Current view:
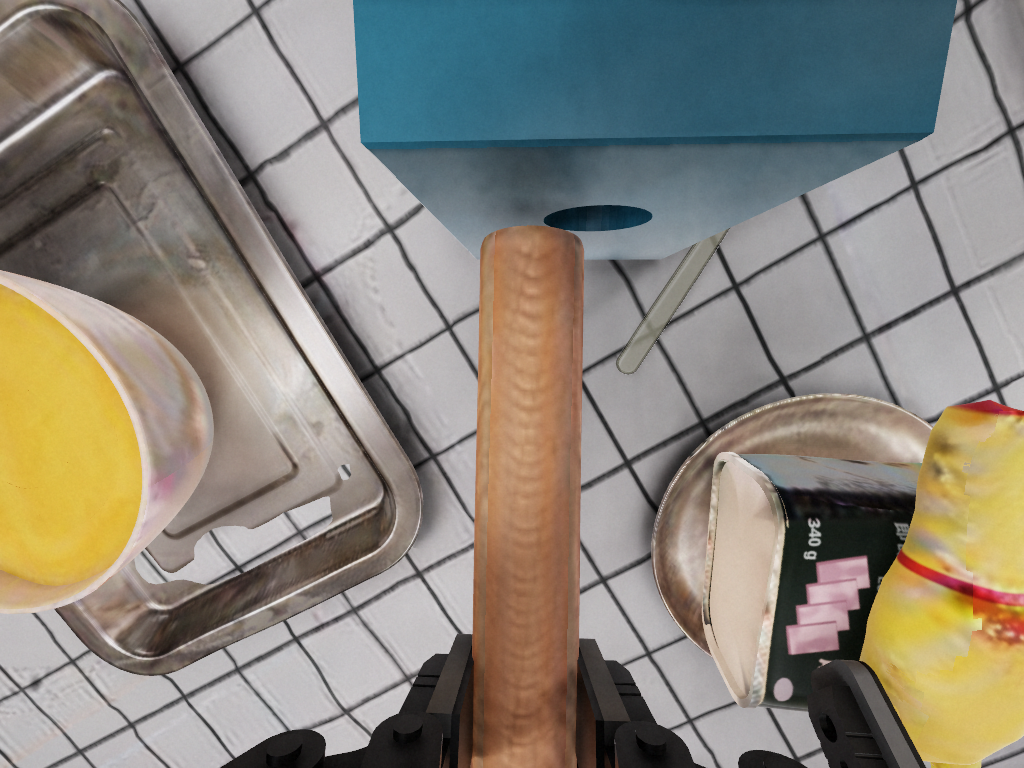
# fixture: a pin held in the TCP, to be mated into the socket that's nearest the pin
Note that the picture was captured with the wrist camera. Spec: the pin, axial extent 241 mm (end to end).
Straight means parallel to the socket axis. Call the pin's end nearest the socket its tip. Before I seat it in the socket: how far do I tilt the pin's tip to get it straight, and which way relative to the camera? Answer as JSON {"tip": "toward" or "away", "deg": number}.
{"tip": "toward", "deg": 9}
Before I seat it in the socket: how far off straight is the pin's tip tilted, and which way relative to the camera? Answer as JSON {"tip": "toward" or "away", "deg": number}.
{"tip": "away", "deg": 9}
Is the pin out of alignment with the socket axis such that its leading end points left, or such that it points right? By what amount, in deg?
0°
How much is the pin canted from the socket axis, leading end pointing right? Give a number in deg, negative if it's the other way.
0
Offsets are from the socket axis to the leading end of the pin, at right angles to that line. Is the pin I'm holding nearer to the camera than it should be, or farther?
It's nearer than it should be.
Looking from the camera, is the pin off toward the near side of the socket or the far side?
Near side
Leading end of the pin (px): (531, 242)
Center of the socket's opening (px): (596, 220)
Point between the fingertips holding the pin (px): (525, 688)
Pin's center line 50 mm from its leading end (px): (527, 442)
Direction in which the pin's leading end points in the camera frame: [0.02, -1.00, -0.01]
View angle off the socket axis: 77°
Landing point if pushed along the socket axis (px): (532, 218)
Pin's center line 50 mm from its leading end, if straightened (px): (528, 435)
